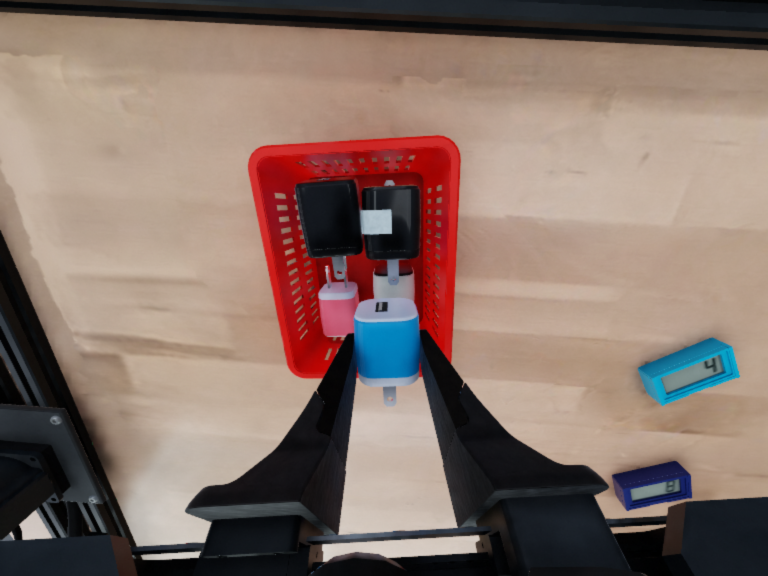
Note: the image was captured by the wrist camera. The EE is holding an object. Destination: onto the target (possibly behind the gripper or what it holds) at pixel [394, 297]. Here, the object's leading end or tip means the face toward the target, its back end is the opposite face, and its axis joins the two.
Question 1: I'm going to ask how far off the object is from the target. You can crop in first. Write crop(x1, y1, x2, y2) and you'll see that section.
crop(330, 260, 460, 390)
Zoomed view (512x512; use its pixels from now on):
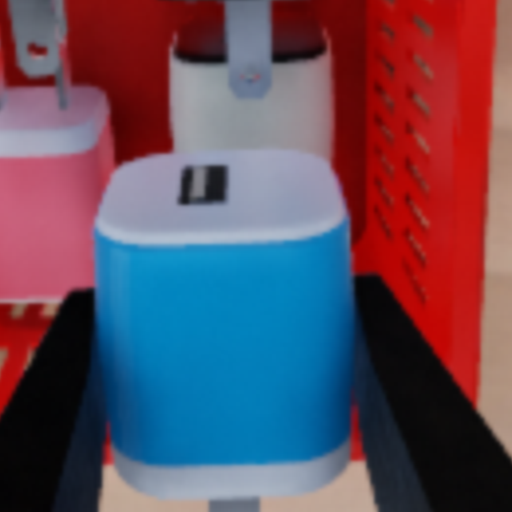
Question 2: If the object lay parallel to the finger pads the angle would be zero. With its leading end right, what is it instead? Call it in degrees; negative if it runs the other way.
2
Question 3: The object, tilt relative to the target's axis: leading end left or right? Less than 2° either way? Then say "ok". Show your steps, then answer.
Leading end at (227, 259)
30 mm back along its center line: (225, 373)
If it were straight, that would be at (221, 385)
The difference has a component of 4.6 px right
At about 8.84 px/mm, that's 4.6 / 8.84 = 0.5 mm
Its back end leans asin(0.5 / 30) = 1° that way, so its leading end points left
Answer: ok
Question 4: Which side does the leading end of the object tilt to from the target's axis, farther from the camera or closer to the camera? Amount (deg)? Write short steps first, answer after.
If it were straight, the object would be seen about 28° from end-on
It's seen about 25° from end-on
Its back end leans 28 - 25 = 3° closer to the camera, so its leading end points farther from the camera
Answer: Farther, 3°
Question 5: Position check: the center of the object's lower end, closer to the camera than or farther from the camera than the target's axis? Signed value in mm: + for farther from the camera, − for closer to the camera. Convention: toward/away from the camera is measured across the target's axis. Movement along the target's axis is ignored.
0.9
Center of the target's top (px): (252, 146)
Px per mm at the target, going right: 5.7
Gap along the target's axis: 39.9 mm
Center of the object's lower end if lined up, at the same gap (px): (251, 254)
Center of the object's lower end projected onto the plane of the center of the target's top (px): (233, 150)
